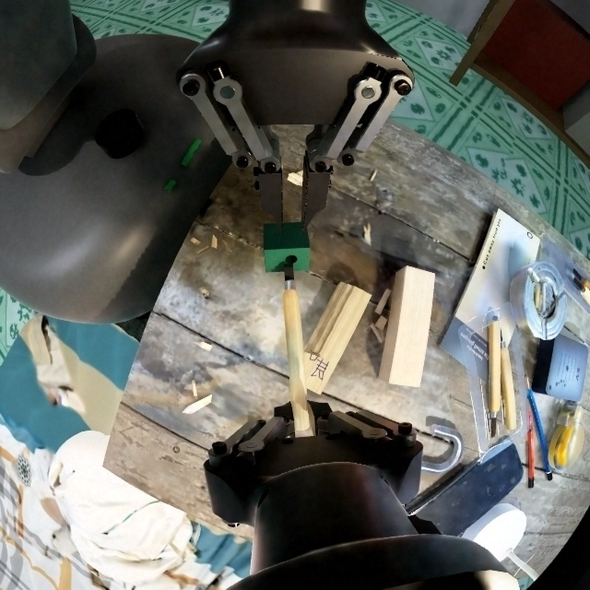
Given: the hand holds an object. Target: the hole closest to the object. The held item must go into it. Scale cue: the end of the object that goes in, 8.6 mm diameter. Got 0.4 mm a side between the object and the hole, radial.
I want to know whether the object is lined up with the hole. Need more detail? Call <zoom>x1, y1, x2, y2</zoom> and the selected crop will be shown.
<zoom>210, 230, 310, 330</zoom>
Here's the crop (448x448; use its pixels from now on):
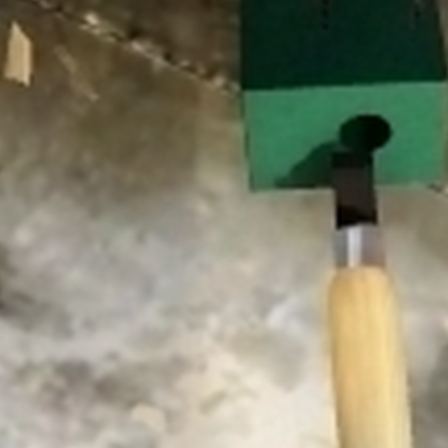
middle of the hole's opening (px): (365, 133)
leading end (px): (351, 150)
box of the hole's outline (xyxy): [337, 114, 392, 152]
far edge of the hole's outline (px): (366, 152)
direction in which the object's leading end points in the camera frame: [-0.08, -0.99, 0.10]
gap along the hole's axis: 3.9 mm
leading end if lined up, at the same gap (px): (366, 149)
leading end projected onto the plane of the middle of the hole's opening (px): (350, 134)
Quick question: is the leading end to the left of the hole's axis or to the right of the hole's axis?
left
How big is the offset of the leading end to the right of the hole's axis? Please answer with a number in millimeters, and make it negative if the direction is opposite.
-2.6
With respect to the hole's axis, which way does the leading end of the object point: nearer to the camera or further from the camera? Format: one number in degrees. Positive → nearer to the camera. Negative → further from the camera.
31.3
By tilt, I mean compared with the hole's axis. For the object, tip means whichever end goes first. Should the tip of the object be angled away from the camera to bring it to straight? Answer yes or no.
yes
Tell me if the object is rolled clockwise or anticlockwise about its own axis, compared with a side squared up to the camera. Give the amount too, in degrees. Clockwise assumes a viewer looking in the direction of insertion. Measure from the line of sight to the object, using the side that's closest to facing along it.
Can't tell exactly from this view: probably between 26.0° clockwise and 2.0° anticlockwise. I'd look again from closer, or from another side.
